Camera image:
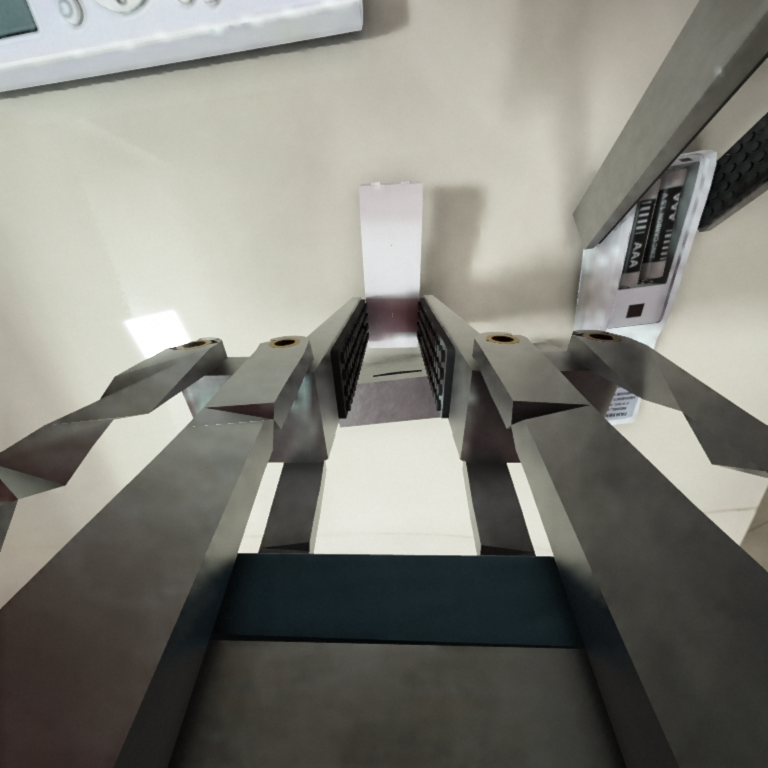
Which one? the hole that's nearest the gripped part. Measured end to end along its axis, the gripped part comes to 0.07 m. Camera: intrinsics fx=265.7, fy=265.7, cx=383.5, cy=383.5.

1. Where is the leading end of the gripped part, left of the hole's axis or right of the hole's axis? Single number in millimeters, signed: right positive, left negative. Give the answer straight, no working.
-0.5

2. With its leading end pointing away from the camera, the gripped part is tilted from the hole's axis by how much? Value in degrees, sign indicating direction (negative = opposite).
8

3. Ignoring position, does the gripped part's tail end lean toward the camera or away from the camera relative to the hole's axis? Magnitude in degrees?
8° toward

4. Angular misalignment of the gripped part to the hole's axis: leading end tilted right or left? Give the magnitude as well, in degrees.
6° left

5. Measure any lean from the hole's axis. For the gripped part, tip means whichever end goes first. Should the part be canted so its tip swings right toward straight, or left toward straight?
Right

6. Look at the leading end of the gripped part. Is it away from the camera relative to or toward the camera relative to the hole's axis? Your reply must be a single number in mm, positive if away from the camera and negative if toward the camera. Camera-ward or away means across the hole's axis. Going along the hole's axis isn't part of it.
2.4
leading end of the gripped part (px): (392, 346)
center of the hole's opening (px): (397, 372)
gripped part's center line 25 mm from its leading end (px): (392, 297)
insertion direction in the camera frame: [0.14, 0.92, 0.36]
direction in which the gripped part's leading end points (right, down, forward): [0.03, 0.88, 0.48]
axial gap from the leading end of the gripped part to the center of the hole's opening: 13.8 mm
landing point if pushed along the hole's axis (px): (396, 371)
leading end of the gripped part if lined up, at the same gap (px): (394, 347)
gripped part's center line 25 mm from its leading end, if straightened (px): (386, 297)
